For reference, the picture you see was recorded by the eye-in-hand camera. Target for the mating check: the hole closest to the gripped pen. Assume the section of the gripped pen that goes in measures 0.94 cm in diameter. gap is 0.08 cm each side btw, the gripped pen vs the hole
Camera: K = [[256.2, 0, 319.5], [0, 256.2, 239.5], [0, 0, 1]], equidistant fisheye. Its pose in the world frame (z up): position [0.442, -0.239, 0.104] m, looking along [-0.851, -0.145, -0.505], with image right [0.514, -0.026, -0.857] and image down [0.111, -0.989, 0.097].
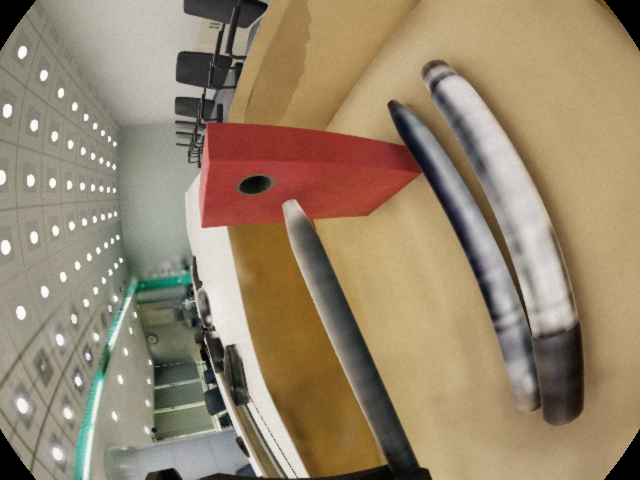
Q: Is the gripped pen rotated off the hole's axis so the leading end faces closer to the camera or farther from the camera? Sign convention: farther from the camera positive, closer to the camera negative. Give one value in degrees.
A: 0
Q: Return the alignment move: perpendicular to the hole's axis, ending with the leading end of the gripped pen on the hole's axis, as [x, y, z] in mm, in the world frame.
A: [7.0, 3.8, 14.9]
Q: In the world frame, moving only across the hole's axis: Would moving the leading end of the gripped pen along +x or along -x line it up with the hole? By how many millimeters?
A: 7 mm +x
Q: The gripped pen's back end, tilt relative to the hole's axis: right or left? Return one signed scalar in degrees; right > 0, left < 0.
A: 7
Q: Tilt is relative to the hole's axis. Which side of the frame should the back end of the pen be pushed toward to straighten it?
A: Left
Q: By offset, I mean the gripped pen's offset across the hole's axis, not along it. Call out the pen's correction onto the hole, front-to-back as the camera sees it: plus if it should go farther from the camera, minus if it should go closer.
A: -13 mm
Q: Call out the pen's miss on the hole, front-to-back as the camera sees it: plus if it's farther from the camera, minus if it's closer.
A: +13 mm
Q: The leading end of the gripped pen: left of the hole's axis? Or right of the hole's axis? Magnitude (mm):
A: 10 mm right
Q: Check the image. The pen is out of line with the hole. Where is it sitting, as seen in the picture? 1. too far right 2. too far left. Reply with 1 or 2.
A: 1
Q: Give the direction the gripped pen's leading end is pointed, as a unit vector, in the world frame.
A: [-0.52, 0.85, 0.12]
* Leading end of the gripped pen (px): [289, 203]
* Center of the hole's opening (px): [255, 185]
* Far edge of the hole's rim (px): [258, 193]
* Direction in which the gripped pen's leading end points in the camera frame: [-0.39, -0.88, 0.26]
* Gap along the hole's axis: 3 mm
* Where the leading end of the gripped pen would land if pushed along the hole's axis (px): [287, 196]
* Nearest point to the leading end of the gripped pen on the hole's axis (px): [257, 193]
